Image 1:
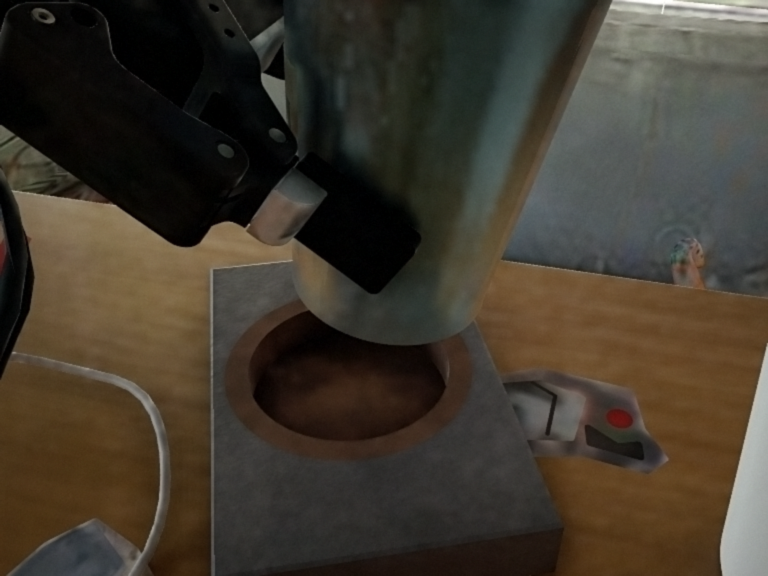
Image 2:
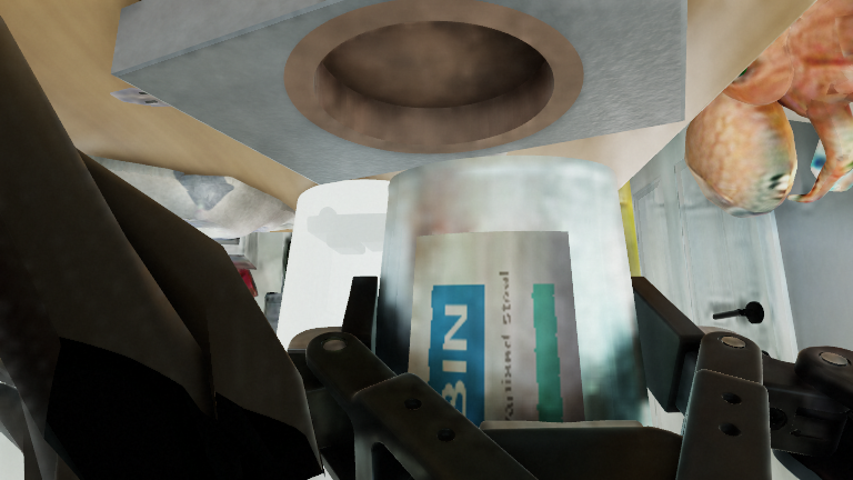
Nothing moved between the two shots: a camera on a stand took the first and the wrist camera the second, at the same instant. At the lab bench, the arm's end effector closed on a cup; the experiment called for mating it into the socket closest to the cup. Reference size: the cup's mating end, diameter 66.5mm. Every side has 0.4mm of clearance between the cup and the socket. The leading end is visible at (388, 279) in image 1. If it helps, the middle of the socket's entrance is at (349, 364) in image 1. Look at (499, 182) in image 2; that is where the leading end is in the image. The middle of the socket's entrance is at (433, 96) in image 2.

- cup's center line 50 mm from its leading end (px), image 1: (413, 147)
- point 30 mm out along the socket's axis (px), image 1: (346, 293)
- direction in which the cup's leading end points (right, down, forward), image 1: [-0.14, 0.77, 0.62]
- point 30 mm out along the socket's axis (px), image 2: (433, 195)
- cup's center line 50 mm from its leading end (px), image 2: (503, 357)
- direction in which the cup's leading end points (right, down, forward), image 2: [-0.01, -1.00, 0.10]
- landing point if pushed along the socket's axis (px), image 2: (496, 110)
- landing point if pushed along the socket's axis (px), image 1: (389, 332)
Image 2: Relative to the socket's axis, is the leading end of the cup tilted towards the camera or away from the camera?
towards
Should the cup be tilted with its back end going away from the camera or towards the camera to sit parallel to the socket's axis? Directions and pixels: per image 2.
towards
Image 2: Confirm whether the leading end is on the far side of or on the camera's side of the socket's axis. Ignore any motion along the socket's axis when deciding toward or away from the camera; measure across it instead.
far side
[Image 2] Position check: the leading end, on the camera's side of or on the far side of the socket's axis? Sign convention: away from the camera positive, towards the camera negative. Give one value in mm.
10.3
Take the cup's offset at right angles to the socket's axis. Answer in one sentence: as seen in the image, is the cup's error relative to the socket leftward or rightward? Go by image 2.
Its error is rightward.
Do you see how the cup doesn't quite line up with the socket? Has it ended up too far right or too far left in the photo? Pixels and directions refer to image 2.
It's ended up too far right.
